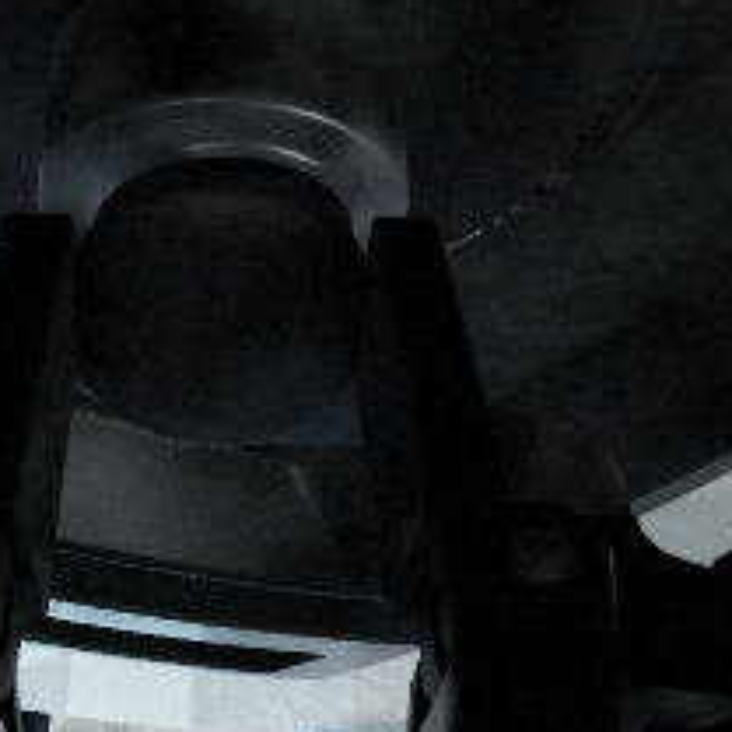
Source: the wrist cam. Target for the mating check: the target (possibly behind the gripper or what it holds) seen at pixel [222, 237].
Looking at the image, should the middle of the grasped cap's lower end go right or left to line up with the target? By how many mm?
0.3 mm right

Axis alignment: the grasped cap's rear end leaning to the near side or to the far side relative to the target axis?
Near side

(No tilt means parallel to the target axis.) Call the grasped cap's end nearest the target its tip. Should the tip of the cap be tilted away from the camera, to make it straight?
No

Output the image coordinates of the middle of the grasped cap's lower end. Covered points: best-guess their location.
(218, 302)

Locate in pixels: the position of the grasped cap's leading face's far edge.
(218, 419)

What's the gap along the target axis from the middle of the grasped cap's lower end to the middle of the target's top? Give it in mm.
9.1 mm

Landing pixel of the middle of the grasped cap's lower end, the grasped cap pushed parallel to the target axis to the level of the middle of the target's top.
(219, 236)

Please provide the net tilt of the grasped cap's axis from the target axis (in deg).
27
